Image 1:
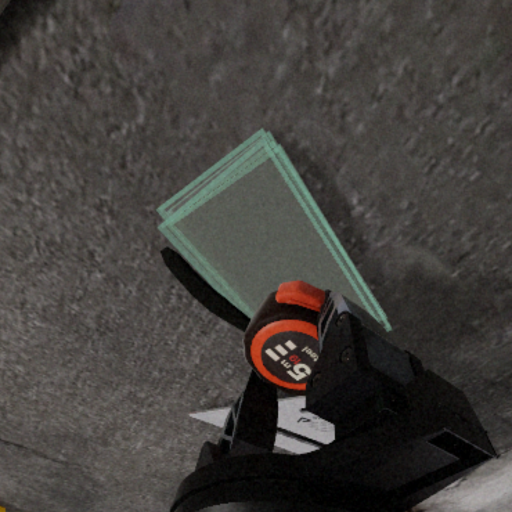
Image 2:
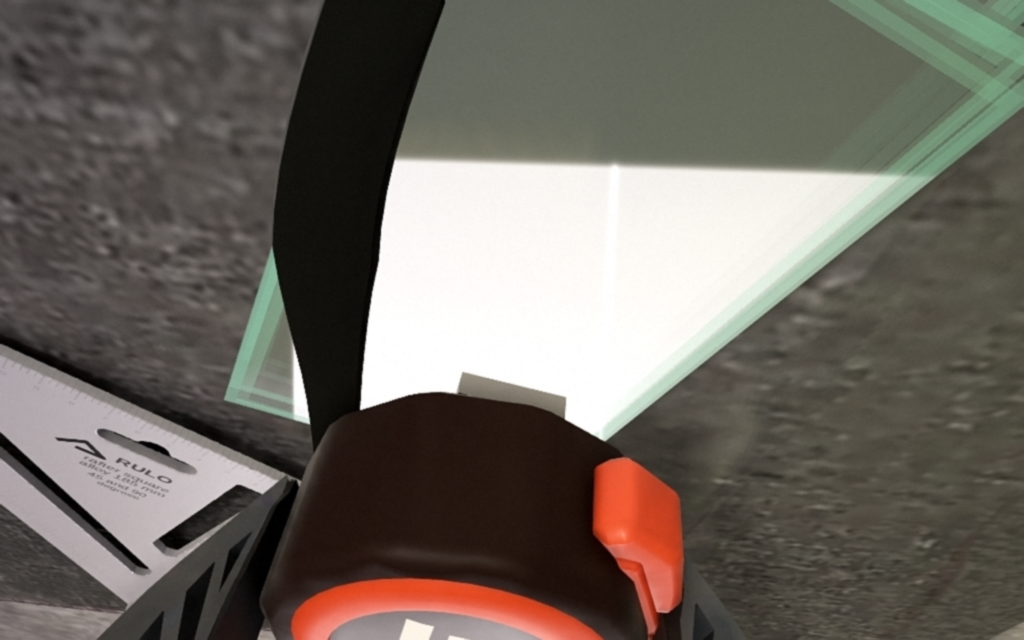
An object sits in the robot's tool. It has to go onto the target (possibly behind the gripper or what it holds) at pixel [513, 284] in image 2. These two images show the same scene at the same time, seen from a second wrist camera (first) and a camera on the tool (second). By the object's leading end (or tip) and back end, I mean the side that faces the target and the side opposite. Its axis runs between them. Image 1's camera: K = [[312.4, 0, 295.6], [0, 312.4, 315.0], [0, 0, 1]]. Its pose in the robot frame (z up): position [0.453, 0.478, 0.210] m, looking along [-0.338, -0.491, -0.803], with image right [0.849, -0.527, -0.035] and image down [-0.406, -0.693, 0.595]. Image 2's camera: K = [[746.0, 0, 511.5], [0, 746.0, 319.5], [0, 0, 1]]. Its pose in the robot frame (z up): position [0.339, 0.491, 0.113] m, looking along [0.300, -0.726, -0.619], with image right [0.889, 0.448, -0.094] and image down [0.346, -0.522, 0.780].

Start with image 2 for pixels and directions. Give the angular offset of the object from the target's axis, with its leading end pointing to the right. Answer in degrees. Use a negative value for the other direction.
+2
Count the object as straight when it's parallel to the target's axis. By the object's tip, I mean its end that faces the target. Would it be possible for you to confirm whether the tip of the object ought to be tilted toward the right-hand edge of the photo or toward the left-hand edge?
It ought to be tilted toward the left-hand edge.
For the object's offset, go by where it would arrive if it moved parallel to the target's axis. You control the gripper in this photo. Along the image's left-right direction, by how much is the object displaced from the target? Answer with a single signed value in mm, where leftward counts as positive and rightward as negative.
+14 mm
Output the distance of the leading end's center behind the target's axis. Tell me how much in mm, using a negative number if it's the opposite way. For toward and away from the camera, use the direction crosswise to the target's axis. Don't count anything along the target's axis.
-7
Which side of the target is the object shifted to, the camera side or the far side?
The camera side, 7 mm.
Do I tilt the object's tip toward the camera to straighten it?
Yes.
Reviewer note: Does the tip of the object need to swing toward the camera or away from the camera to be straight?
The tip needs to swing 7° toward the camera.
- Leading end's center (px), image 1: [256, 307]
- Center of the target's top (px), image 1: [280, 281]
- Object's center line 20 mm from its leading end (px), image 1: [248, 324]
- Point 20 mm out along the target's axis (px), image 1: [277, 297]
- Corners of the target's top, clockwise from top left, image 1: [153, 224], [264, 137], [384, 329], [289, 370]
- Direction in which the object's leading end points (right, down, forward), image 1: [0.15, -0.54, 0.83]
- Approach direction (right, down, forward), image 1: [0.03, -0.60, 0.80]
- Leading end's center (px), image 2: [422, 349]
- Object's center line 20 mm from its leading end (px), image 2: [396, 450]
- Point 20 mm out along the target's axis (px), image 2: [502, 371]
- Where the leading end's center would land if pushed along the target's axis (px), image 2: [443, 248]
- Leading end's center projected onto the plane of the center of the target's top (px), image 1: [261, 289]
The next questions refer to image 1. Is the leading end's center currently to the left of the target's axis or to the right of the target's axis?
Left
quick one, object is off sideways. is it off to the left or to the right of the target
to the left
